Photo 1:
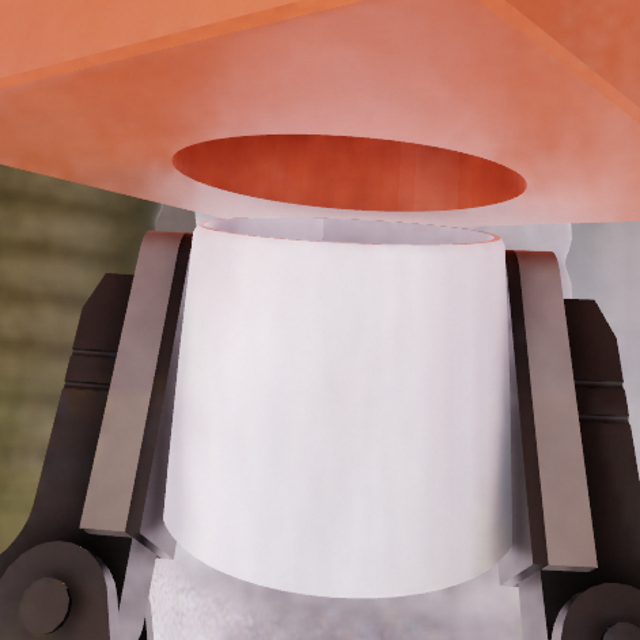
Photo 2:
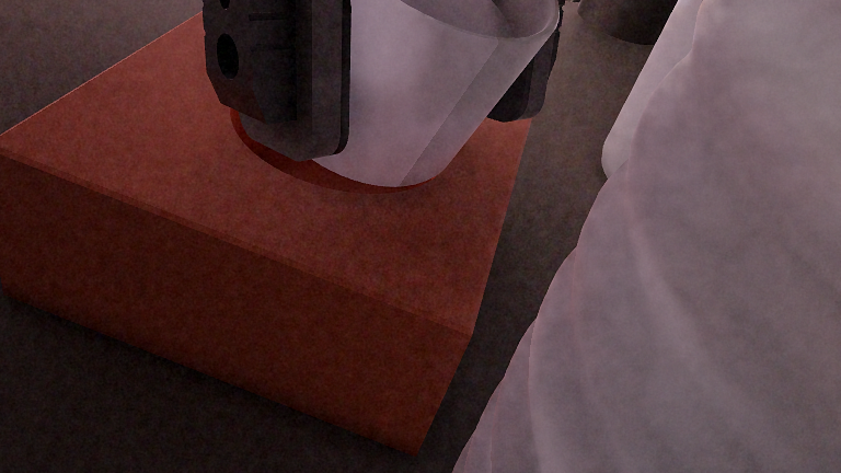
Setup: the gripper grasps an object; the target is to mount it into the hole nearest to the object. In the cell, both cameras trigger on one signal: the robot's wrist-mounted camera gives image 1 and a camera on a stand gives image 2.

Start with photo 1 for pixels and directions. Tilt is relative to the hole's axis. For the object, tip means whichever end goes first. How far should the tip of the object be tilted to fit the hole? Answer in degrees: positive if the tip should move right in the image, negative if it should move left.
+1.8°

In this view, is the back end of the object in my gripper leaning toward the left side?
No

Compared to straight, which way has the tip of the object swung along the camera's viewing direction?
Toward the camera

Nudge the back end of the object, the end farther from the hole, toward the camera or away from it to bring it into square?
Toward the camera

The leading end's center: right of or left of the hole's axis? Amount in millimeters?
0.6 mm right

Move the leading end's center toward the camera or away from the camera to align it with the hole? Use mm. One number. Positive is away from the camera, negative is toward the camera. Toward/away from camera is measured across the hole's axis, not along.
-3.7

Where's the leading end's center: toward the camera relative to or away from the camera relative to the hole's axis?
away
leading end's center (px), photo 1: [347, 228]
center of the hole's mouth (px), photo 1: [346, 180]
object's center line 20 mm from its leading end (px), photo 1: [341, 385]
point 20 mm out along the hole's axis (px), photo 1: [335, 342]
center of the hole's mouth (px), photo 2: [343, 125]
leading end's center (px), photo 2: [361, 110]
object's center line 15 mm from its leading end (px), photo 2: [391, 50]
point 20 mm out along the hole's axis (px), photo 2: [364, 32]
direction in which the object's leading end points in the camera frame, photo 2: [-0.41, 0.60, 0.69]
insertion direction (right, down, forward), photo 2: [-0.26, 0.75, 0.61]
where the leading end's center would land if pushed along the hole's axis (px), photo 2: [356, 134]
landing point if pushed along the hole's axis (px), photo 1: [350, 186]

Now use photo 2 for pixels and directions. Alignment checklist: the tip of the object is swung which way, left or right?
left
